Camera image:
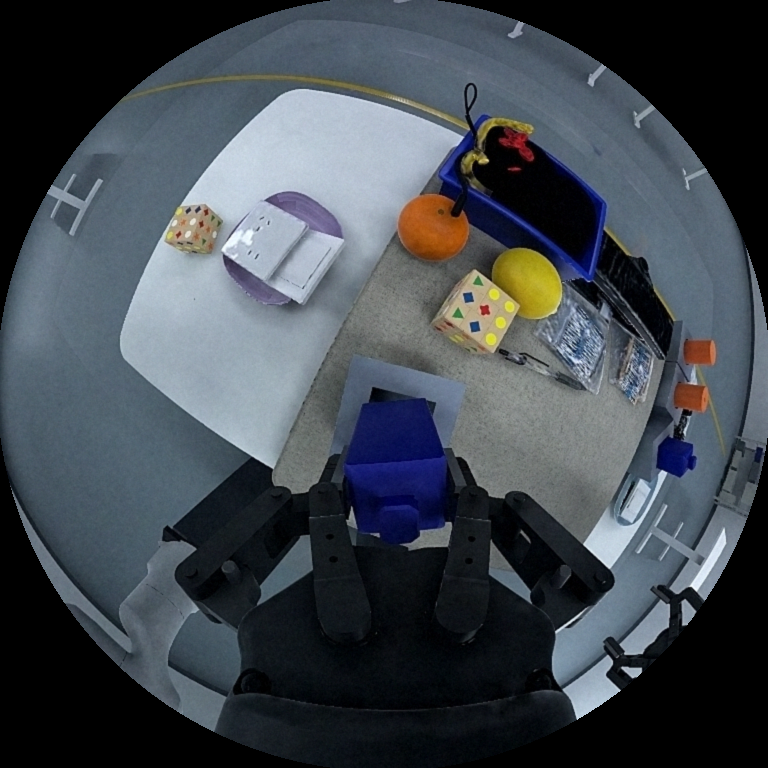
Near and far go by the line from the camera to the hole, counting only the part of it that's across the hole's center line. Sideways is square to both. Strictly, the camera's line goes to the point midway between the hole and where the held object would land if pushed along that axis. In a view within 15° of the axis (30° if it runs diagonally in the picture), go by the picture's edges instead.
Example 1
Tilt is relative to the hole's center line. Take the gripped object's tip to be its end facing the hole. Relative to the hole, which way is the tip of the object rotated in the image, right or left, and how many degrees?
Right, 8 degrees

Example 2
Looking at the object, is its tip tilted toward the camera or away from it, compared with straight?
toward

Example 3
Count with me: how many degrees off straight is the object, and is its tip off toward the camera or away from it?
8 degrees, toward the camera.

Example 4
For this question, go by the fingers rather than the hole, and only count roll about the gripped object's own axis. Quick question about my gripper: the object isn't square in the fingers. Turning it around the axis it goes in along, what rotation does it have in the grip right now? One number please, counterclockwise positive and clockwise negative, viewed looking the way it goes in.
7°

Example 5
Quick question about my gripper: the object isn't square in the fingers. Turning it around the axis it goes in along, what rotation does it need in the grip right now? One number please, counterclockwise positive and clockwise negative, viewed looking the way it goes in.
-7°

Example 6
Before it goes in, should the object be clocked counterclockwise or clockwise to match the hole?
clockwise
